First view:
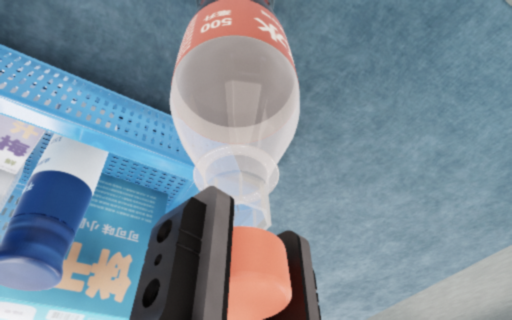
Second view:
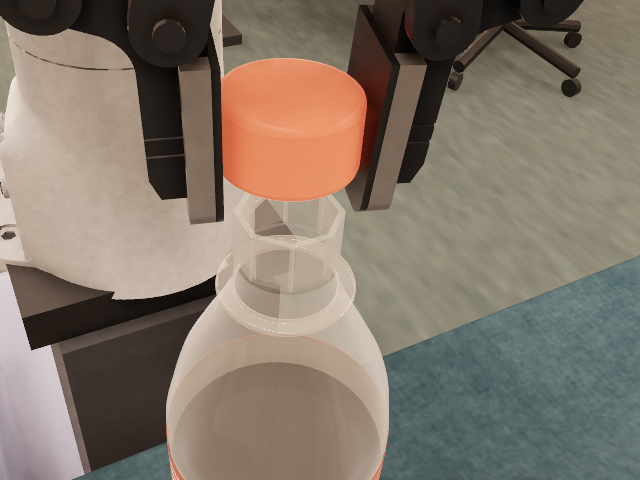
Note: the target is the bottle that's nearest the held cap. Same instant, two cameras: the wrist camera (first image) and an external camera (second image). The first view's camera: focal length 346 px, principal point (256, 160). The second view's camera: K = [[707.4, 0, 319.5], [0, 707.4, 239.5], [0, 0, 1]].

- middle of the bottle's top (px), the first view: (236, 223)
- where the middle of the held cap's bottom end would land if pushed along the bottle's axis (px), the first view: (238, 220)
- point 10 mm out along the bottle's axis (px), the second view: (292, 173)

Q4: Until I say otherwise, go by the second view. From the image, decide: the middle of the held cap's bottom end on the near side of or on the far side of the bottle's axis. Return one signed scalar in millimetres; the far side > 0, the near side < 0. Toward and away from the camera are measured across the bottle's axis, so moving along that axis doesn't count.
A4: 1

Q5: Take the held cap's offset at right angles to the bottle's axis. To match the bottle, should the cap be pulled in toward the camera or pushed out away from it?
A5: Pulled in
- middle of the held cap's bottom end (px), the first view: (238, 251)
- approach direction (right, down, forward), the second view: [-0.08, 0.75, 0.66]
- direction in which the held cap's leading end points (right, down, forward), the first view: [-0.07, -0.69, 0.72]
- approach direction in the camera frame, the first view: [-0.05, -0.70, 0.71]

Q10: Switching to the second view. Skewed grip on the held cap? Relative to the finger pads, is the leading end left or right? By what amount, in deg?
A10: right, 1 degree
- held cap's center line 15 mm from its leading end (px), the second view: (290, 97)

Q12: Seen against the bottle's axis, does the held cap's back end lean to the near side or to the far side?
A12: far side

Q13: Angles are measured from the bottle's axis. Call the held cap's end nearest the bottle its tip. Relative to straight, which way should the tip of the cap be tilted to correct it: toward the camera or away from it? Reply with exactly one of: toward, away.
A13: away
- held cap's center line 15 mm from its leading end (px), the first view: (240, 298)
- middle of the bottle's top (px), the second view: (290, 210)
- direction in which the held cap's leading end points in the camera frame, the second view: [-0.07, 0.77, 0.64]
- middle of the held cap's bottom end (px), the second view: (287, 162)
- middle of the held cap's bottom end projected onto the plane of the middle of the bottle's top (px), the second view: (285, 207)
